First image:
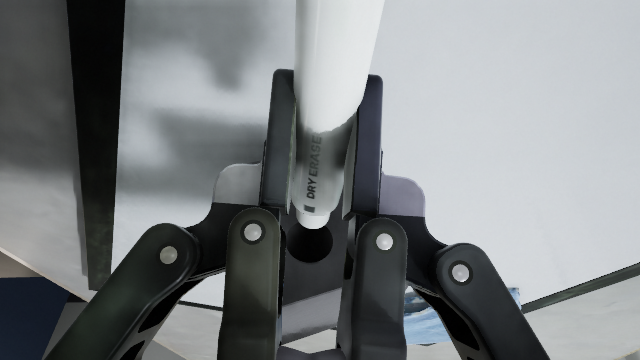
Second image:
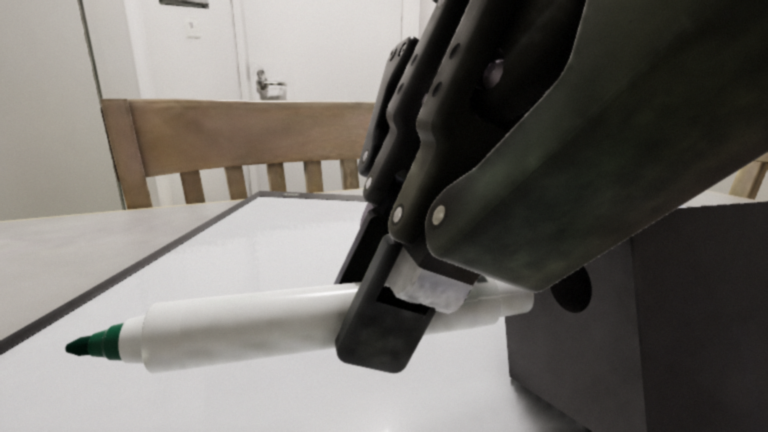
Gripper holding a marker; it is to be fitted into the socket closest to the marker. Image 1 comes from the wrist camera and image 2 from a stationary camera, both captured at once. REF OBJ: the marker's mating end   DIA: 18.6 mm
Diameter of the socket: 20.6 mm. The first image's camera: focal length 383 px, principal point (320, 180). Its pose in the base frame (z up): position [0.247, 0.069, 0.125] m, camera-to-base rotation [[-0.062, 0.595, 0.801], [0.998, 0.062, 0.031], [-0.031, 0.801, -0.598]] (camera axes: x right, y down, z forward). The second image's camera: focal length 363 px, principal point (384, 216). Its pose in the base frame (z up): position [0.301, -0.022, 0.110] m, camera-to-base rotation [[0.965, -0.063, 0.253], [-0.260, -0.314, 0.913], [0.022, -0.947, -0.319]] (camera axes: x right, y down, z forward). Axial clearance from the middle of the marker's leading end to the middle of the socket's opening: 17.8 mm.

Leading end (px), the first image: (312, 215)
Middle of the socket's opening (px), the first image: (309, 240)
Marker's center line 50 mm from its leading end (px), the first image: (323, 127)
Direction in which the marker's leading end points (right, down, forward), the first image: [-0.08, 0.59, 0.80]
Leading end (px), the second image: (523, 293)
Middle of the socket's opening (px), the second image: (568, 283)
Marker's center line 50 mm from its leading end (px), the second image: (383, 309)
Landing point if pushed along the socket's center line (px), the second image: (566, 287)
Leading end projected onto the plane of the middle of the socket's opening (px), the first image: (310, 236)
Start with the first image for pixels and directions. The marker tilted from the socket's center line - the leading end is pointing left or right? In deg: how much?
Left, 1 degree
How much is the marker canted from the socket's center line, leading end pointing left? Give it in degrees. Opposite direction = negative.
1
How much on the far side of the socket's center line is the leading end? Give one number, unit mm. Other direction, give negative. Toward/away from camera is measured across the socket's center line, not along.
1.9
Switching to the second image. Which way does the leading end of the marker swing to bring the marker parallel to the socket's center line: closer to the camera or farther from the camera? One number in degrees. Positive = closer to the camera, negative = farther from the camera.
-1
